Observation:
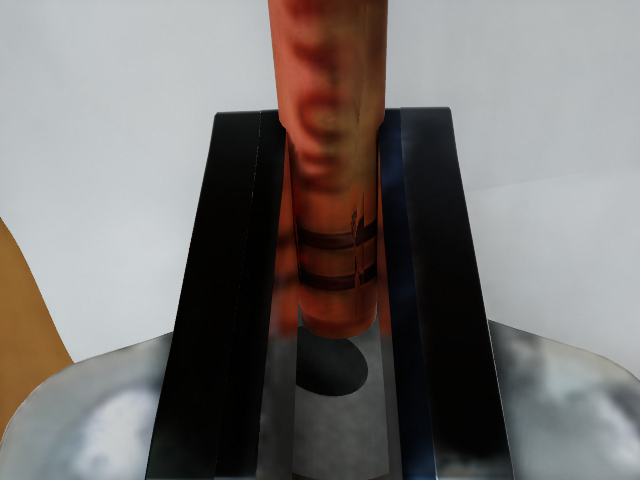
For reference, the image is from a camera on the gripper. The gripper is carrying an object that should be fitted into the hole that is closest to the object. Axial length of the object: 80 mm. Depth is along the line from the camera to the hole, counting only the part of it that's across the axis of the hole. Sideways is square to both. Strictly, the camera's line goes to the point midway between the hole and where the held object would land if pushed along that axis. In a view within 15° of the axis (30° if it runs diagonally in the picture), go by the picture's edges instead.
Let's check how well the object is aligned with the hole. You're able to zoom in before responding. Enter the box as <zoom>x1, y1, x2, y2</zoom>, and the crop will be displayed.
<zoom>190, 70, 570, 450</zoom>
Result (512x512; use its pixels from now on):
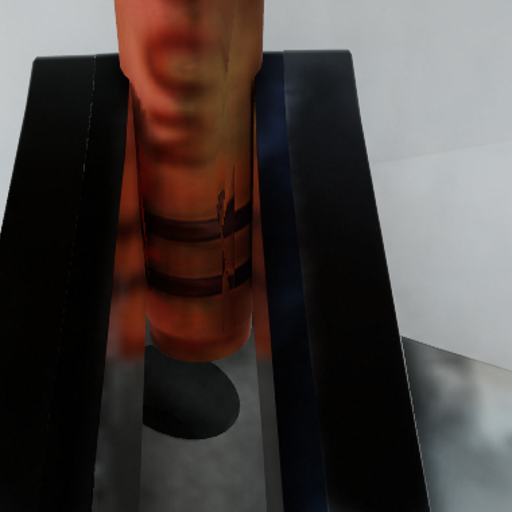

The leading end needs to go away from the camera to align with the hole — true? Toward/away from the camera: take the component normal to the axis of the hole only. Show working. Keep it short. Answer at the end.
Leading end at [200, 332], hole at [177, 390]
Gap along the axis ≈ 6.4 mm
Pushed straight in, it lands at [178, 373]
Its miss has a component of 15.8 px away from the camera
Scale that way ≈ 7.84 px/mm
Offset = 15.8 / 7.84 = 2.0 mm
So: No

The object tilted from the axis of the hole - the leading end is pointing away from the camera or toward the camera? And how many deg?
Away, 9 degrees

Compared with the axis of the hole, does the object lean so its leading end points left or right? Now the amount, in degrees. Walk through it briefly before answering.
Leading end at [200, 332]
30 mm back along its center line: [189, 61]
If it were straight, that would be at [337, 74]
The difference has a component of 133.6 px left
At about 13.99 px/mm, that's 133.6 / 13.99 = 9.5 mm
Its rear end leans asin(9.5 / 30) = 18° that way, so its leading end points right
So: Right, 18 degrees
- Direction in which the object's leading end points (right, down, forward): [0.04, 0.71, 0.70]
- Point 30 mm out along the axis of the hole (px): [302, 157]
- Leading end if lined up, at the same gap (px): [198, 349]
